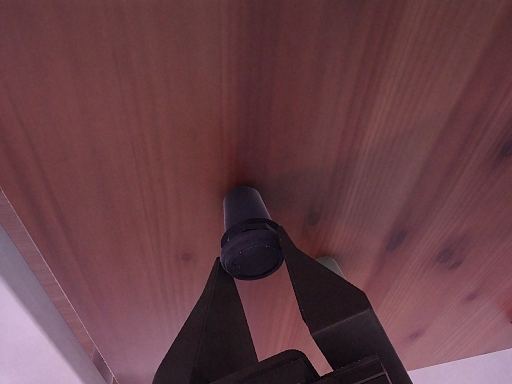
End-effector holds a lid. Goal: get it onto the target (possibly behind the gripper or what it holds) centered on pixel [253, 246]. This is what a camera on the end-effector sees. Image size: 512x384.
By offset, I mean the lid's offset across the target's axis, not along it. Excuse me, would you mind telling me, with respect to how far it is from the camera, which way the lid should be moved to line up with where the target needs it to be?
Farther from the camera
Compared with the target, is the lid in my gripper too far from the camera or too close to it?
It's too close to the camera.
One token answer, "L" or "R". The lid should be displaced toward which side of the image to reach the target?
R
